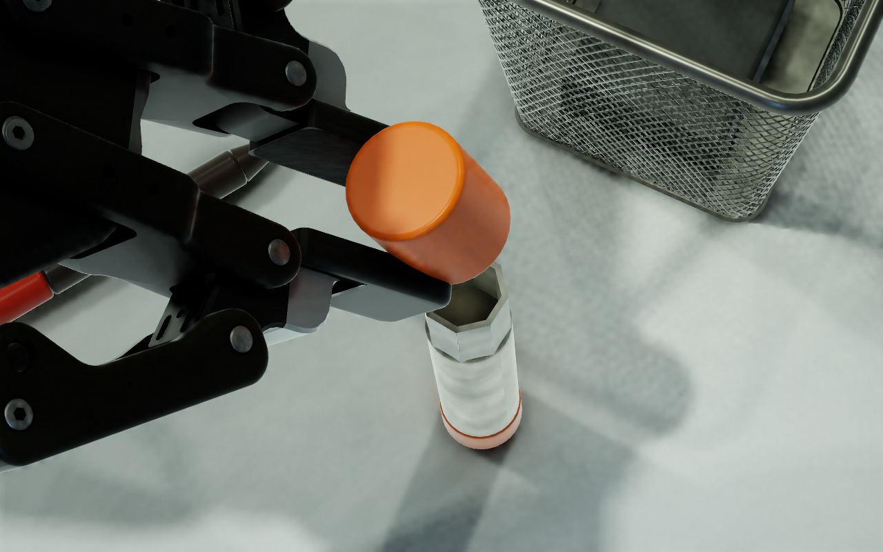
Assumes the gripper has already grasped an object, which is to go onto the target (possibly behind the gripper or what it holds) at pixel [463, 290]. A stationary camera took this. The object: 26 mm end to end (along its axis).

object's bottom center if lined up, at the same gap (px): (456, 227)
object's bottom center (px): (454, 228)
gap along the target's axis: 38.1 mm
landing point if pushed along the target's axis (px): (462, 291)
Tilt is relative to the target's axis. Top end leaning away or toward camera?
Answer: away
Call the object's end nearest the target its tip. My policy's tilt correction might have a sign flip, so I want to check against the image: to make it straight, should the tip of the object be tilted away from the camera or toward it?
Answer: The tip should be tilted away from the camera.
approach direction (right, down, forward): [0.05, 0.33, 0.94]
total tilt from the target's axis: 19 degrees
